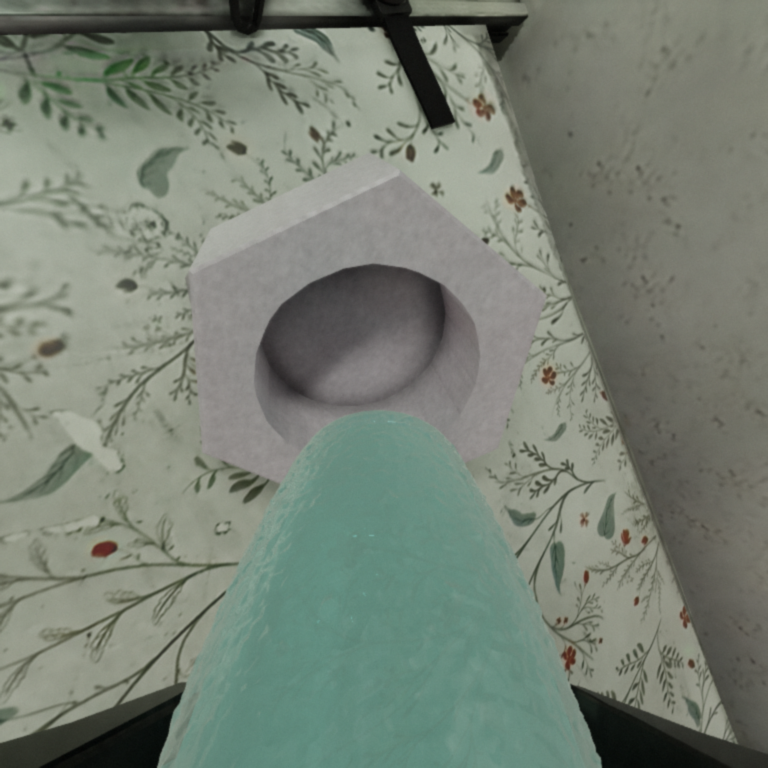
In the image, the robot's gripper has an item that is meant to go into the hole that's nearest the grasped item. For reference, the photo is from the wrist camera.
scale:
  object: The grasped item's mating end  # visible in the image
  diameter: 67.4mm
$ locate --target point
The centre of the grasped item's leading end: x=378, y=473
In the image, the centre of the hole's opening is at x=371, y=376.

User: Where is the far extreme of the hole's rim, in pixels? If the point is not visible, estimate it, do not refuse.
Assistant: x=394, y=459
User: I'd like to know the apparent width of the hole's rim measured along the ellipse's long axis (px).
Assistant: 229 px
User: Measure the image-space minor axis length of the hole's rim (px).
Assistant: 195 px
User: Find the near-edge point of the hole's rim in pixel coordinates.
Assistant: x=341, y=268
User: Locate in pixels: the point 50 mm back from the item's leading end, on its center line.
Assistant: x=378, y=618
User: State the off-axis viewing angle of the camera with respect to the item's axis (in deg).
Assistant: 42°
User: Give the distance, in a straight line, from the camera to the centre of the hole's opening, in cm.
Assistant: 14.3 cm
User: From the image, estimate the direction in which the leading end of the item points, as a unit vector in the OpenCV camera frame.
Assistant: [-0.01, -0.52, 0.85]
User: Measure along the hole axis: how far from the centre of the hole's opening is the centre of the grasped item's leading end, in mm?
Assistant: 7.6 mm
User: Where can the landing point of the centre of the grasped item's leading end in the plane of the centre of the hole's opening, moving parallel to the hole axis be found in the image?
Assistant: x=374, y=458
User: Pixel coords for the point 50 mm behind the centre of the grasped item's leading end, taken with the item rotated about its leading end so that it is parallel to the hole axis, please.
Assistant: x=416, y=613
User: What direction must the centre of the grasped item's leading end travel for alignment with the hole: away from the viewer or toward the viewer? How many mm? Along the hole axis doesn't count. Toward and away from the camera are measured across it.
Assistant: toward, 31.9 mm
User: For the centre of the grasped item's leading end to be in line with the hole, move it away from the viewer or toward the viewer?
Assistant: toward
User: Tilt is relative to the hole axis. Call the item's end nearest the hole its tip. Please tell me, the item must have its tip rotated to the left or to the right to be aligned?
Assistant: To the left.
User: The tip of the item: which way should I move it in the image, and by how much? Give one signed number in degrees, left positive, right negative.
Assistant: 10°
